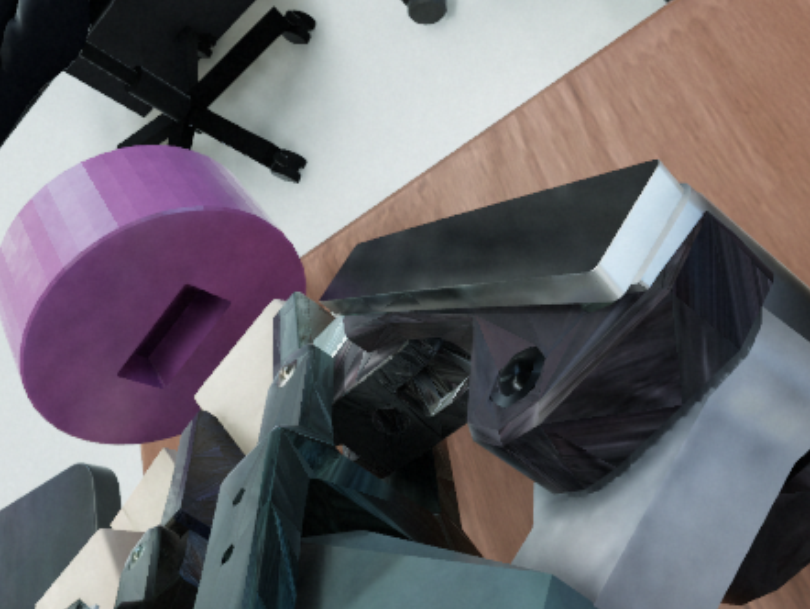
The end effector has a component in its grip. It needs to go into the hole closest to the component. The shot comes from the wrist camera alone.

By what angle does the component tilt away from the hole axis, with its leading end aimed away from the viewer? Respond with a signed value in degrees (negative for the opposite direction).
-13

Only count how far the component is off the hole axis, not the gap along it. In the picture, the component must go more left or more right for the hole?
More left

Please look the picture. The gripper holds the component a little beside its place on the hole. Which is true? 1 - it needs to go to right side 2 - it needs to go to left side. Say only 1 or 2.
2

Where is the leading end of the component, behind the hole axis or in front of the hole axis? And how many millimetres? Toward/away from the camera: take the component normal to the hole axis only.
13 mm in front

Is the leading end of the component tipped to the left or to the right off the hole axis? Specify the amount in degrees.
7° left
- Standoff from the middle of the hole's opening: 28 mm

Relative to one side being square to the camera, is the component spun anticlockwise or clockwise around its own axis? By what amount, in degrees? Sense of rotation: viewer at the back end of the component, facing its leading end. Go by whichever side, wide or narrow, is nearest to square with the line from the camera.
21° anticlockwise
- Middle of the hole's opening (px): (174, 338)
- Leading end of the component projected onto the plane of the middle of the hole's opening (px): (202, 279)
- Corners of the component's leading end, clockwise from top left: (273, 295), (306, 305), (228, 399), (191, 397)
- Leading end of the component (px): (249, 350)
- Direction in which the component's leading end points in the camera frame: [-0.60, -0.66, 0.45]
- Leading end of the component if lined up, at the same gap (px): (216, 412)
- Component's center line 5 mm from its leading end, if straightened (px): (259, 365)
